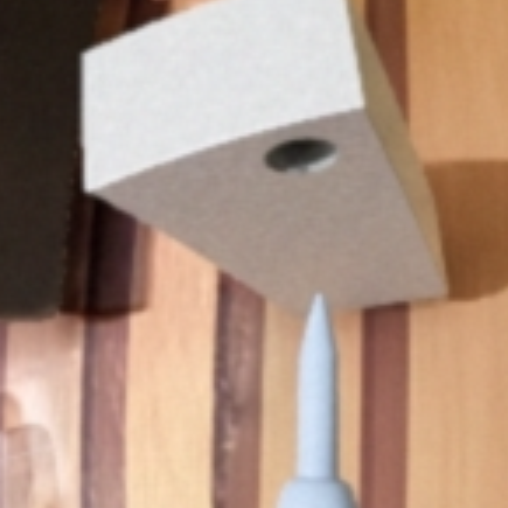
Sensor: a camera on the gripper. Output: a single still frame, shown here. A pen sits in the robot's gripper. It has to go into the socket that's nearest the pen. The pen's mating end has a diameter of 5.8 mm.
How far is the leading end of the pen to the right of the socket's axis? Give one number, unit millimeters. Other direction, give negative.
0.1
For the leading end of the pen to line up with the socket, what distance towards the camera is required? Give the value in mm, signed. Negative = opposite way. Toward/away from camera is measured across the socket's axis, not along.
-0.3
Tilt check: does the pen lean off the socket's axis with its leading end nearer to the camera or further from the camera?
Nearer
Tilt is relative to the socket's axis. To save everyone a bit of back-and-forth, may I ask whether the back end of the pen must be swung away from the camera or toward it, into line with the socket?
Toward
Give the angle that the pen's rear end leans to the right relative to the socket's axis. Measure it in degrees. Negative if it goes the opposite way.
-7
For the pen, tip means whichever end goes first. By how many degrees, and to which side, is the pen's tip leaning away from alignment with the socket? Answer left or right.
7 degrees, right
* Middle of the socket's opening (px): (301, 156)
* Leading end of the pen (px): (319, 294)
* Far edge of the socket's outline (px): (303, 173)
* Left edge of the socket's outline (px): (263, 161)
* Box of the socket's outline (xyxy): [263, 138, 339, 173]
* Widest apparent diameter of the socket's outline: 76 px
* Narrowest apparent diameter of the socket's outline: 34 px
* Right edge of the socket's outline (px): (339, 152)
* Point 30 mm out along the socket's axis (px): (323, 333)
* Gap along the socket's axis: 24.0 mm
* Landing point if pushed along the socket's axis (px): (302, 155)
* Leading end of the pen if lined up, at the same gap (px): (319, 295)
